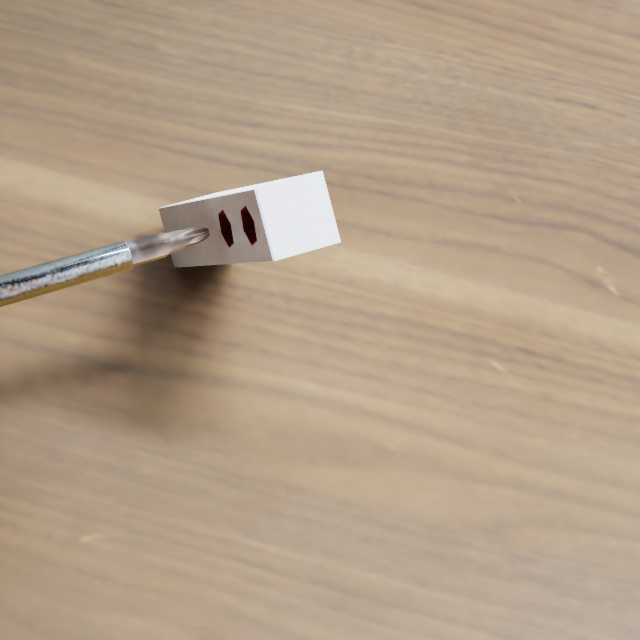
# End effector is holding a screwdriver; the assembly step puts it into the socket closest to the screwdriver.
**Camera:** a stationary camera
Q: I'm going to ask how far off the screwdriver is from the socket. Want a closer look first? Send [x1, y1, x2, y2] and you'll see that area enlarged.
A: [120, 140, 280, 300]
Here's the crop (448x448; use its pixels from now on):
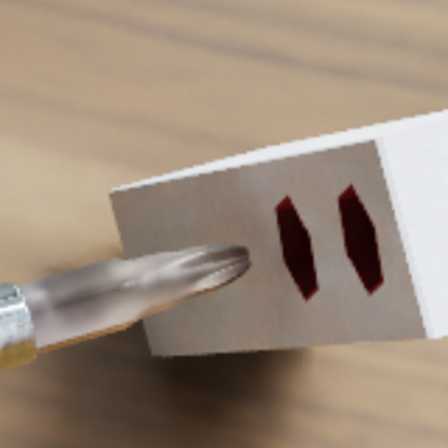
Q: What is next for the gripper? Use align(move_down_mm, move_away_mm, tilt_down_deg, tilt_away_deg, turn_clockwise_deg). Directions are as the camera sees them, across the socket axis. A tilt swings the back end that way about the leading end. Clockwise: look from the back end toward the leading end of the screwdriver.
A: align(0.6, -5.4, -1, 1, 0)
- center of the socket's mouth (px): [296, 248]
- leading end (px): [246, 256]
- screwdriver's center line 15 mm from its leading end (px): [109, 296]
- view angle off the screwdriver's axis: 73 deg
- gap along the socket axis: 0.4 cm
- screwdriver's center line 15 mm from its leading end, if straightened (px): [108, 294]
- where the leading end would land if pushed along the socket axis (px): [280, 247]
